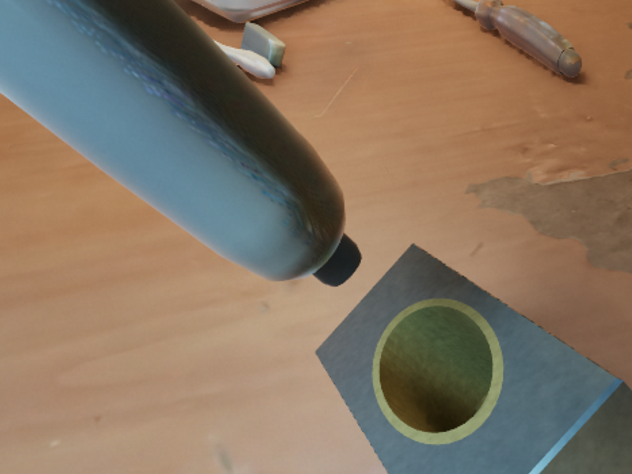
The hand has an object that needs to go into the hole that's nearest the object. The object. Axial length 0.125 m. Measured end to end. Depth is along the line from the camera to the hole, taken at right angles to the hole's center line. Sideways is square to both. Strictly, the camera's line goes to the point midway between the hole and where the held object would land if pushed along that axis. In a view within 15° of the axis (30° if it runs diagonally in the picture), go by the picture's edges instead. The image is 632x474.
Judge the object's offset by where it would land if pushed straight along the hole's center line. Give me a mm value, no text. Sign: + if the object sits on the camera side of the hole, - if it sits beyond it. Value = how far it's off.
5

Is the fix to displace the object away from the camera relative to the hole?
Yes
